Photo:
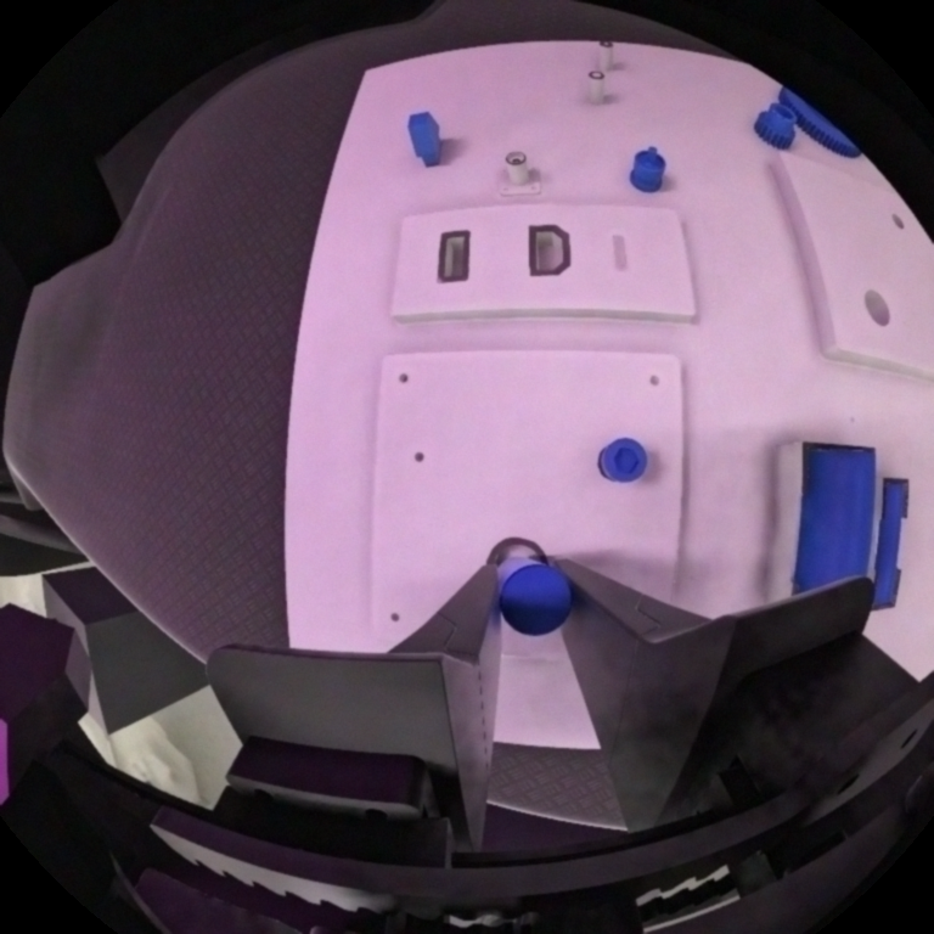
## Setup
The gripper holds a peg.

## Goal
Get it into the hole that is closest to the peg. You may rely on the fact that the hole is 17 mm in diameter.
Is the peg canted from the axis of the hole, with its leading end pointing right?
no
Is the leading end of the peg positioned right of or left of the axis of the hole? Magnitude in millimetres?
0.6 mm right
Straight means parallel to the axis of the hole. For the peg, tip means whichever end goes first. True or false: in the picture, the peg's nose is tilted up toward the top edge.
False
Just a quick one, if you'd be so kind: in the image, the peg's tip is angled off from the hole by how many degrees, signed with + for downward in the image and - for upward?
+9°
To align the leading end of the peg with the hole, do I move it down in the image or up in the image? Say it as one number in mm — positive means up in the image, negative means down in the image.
3.1
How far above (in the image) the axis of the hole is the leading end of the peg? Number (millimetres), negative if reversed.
-3.1
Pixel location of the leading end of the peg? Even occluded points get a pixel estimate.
[518, 579]
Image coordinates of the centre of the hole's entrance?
[517, 569]
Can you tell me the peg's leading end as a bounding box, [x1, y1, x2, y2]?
[494, 556, 541, 603]
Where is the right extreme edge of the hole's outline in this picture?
[542, 569]
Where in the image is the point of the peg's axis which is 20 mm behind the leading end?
[523, 586]
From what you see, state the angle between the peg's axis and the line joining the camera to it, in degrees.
7
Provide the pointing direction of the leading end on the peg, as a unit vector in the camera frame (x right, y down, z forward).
[0.05, 0.18, 0.98]
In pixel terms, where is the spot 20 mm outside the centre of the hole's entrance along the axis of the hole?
[510, 583]
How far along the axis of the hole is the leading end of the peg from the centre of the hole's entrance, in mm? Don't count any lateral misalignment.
Can't tell exactly when looking along the axis: probably 0 to 10 mm. A look from the side would settle it.
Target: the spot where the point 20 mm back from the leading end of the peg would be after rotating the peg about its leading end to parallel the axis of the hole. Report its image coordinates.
[511, 596]
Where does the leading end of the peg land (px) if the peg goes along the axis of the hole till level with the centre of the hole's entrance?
[518, 577]
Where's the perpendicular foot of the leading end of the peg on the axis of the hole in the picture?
[516, 570]
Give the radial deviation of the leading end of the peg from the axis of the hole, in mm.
3.2
